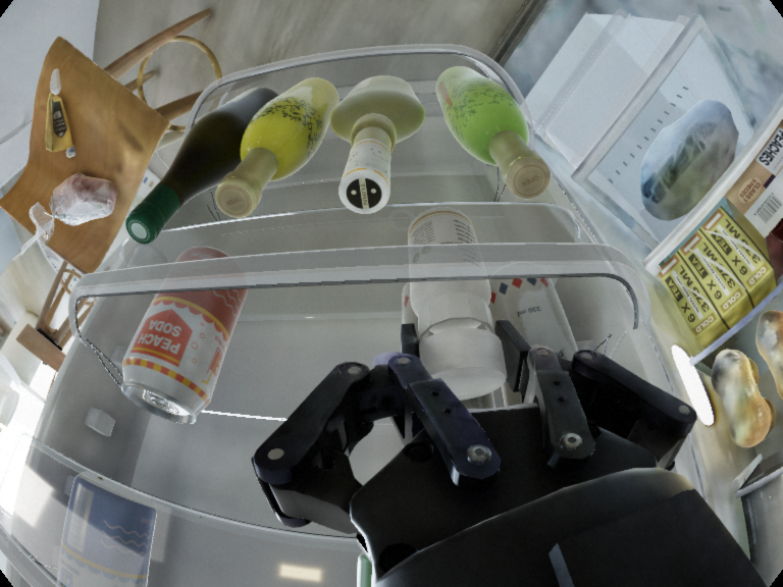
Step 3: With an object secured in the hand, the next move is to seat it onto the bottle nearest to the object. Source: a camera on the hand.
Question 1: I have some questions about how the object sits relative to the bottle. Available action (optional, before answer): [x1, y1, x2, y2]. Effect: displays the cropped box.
[390, 260, 550, 420]
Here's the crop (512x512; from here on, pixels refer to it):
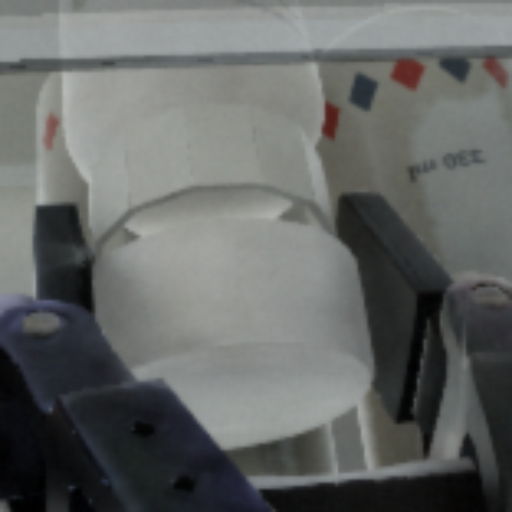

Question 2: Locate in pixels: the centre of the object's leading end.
(215, 292)

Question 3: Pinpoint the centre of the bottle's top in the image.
(214, 260)

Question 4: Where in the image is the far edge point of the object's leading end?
(222, 350)

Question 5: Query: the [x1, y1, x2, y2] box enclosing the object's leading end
[72, 216, 357, 352]

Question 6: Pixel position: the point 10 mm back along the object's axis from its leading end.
(222, 350)

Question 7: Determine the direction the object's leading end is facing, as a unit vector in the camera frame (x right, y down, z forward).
[-0.01, -0.79, 0.62]

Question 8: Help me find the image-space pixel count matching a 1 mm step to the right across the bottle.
6.5

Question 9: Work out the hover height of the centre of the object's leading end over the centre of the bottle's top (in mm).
3.4

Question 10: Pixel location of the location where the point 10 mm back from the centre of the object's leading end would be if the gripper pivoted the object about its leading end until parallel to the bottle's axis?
(222, 348)

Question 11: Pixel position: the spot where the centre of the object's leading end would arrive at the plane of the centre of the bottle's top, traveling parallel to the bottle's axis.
(213, 274)

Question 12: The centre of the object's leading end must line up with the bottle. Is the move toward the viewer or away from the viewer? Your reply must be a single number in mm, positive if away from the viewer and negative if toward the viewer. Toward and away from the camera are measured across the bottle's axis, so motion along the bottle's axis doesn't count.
-3.9

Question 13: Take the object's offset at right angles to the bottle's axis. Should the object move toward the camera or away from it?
toward

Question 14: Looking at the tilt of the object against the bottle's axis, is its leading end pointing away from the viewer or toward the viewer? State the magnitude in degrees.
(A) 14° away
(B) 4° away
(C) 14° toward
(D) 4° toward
D

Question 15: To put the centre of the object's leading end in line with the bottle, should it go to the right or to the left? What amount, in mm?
0.4 mm right
